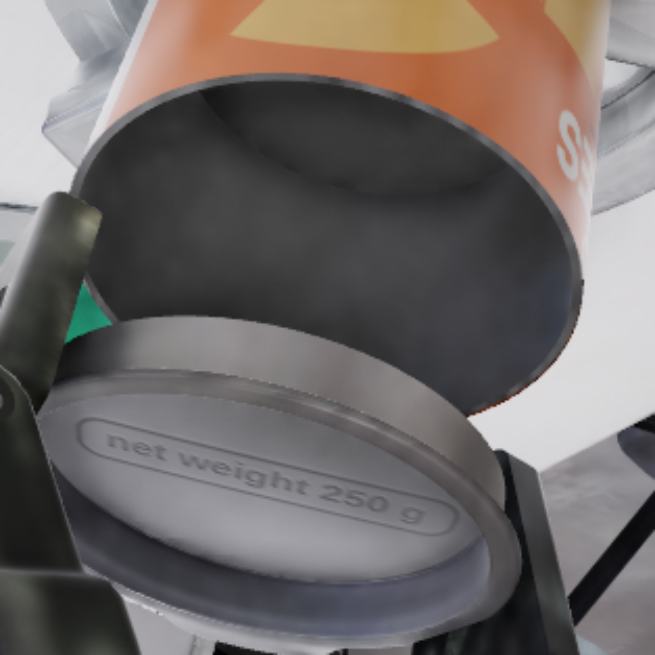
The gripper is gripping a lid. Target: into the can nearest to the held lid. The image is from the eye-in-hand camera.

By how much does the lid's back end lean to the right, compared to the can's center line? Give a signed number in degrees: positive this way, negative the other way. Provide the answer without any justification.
+0.2

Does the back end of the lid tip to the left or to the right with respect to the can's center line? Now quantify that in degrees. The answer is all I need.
Right, 0.2°

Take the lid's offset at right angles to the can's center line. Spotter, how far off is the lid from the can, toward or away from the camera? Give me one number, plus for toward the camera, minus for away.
-13 mm

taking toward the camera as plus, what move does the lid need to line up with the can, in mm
+13 mm

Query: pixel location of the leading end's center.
(259, 469)

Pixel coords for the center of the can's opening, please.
(314, 282)

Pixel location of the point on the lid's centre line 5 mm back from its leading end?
(250, 503)

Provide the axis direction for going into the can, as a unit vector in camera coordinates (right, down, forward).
[0.23, -0.83, 0.50]

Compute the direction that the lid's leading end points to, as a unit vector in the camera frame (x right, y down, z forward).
[0.23, -0.84, 0.49]

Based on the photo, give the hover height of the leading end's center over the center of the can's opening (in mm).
21 mm

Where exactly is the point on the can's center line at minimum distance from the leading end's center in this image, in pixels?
(279, 417)

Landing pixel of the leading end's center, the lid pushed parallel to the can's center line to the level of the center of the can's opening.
(292, 339)

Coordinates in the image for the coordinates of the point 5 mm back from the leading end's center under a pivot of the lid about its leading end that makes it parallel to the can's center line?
(250, 503)
